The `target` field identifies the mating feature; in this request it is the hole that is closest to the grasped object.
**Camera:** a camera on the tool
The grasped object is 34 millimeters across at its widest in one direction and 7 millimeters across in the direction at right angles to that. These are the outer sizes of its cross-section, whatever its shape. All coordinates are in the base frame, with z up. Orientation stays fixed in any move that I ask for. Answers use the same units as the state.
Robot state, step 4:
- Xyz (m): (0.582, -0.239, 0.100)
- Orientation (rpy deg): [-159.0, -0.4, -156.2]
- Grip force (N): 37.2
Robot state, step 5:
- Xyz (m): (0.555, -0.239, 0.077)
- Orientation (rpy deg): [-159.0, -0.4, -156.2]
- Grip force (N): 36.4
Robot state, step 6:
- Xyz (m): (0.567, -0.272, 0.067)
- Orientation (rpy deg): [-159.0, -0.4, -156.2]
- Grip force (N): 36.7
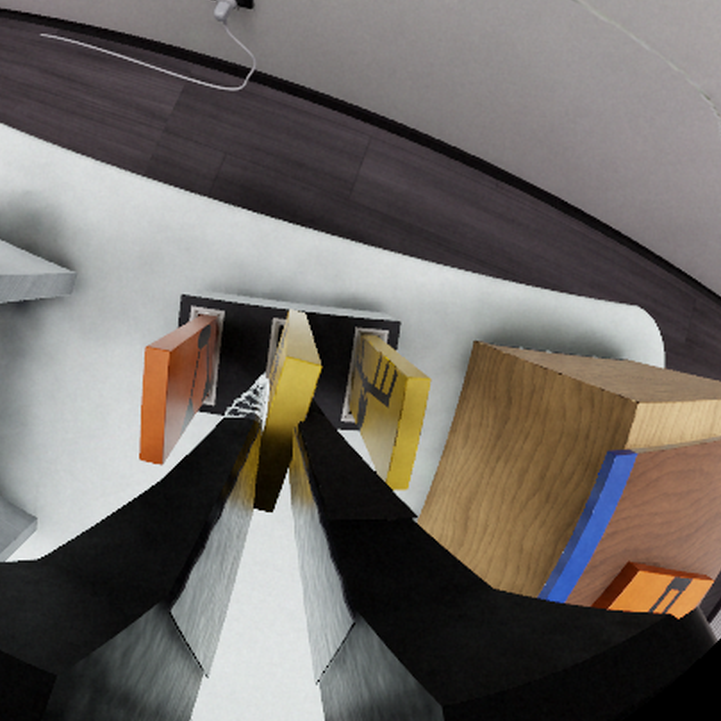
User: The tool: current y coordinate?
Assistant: -0.272 m

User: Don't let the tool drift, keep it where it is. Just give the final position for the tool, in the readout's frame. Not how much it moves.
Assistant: (0.567, -0.272, 0.067)

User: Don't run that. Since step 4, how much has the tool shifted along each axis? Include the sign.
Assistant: (-0.015, -0.033, -0.033)
